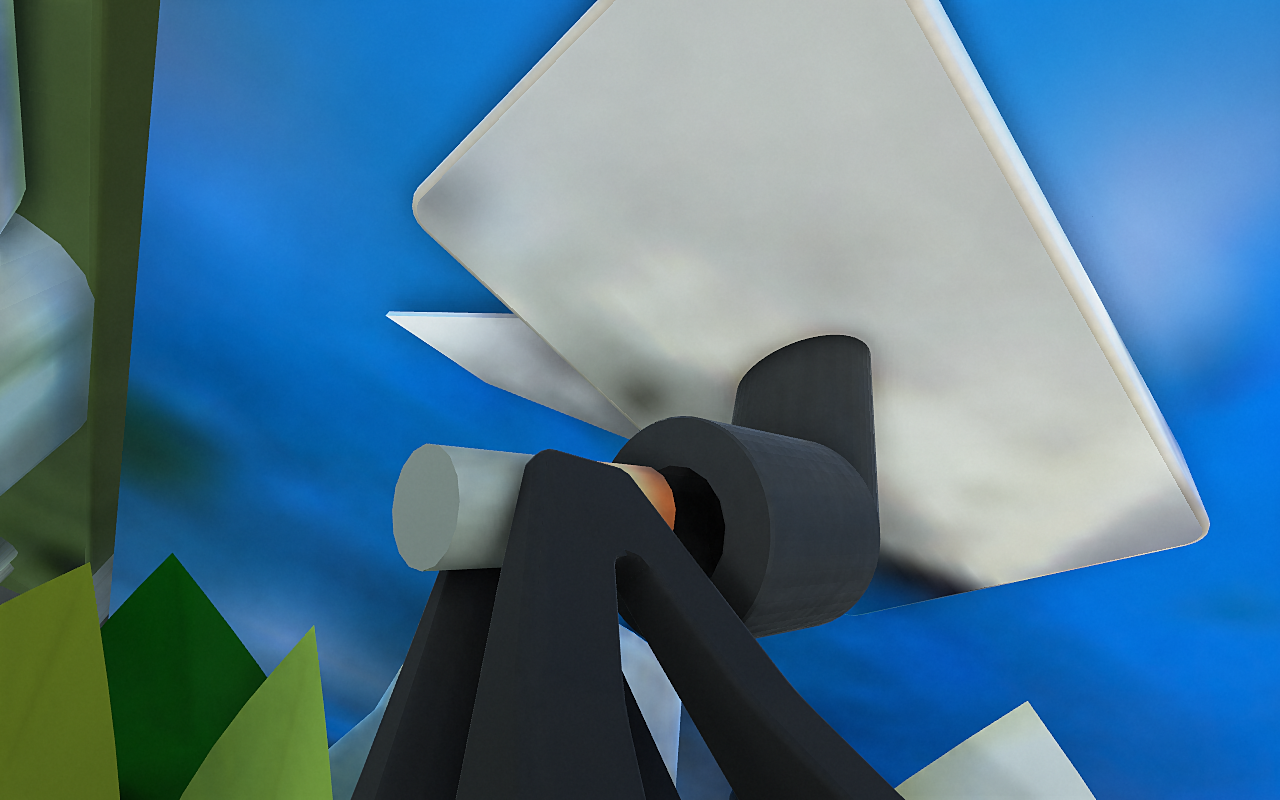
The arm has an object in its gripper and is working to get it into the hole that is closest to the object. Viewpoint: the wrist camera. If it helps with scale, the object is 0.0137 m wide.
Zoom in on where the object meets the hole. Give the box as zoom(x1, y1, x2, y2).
zoom(390, 350, 810, 770)
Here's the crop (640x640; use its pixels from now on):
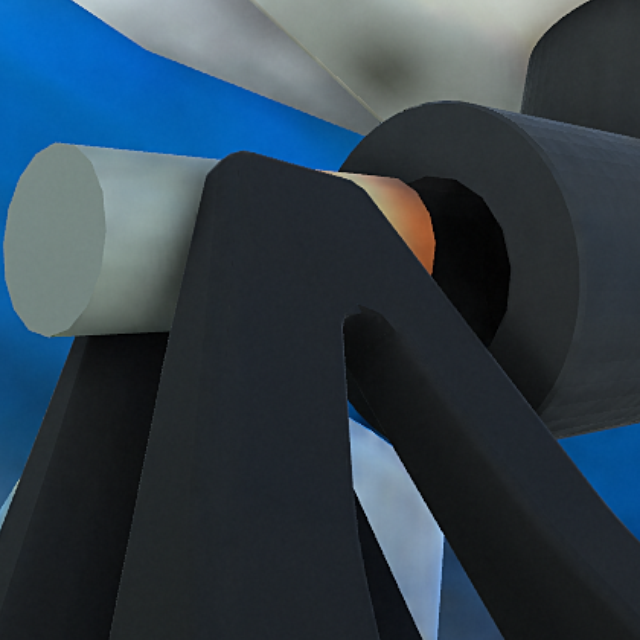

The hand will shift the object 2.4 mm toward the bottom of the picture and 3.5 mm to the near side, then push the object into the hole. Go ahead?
Yes. It's already straight, so go ahead.

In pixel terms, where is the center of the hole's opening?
(430, 273)

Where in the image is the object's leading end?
(379, 247)

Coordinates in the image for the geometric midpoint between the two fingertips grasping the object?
(229, 220)

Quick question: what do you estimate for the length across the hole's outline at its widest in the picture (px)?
197 px

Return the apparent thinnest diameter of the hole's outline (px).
149 px

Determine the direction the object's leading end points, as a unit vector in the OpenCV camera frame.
[0.67, 0.14, 0.73]

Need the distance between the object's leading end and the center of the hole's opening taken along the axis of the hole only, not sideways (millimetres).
3.6 mm

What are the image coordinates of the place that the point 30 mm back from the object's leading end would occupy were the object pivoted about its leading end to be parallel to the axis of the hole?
(116, 237)
